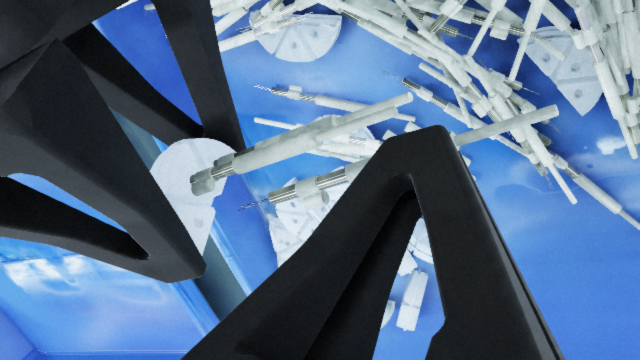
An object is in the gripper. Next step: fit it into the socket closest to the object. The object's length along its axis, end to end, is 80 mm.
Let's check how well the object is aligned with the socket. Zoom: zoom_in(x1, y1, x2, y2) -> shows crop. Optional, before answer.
zoom_in(160, 120, 350, 310)
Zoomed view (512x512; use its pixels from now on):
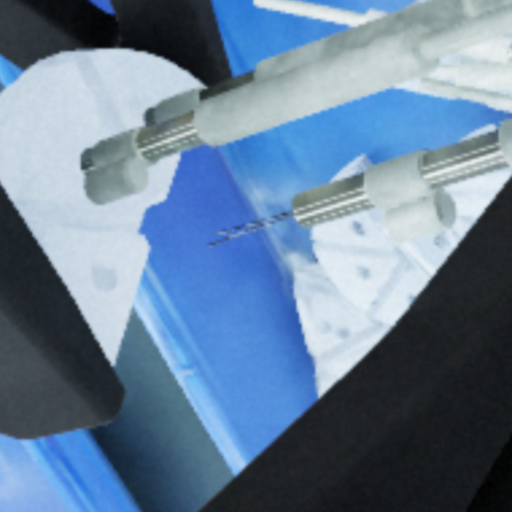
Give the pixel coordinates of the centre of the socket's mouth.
x=102, y=275
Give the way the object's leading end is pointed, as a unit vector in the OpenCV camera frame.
[-0.84, 0.26, 0.47]
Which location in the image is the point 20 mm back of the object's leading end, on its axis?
x=386, y=185
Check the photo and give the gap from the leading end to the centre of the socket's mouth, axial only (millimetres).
16
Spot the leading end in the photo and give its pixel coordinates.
x=212, y=239
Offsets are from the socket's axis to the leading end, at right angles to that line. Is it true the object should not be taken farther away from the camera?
No
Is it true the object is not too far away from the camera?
Yes
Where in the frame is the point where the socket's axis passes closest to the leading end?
x=223, y=240
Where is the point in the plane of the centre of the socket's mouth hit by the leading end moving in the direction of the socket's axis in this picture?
x=90, y=275
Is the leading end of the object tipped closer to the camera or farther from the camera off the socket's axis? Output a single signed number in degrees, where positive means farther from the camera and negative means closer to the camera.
-4
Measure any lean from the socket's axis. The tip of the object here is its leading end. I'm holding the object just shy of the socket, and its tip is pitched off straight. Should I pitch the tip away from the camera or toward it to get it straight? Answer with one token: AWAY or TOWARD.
AWAY
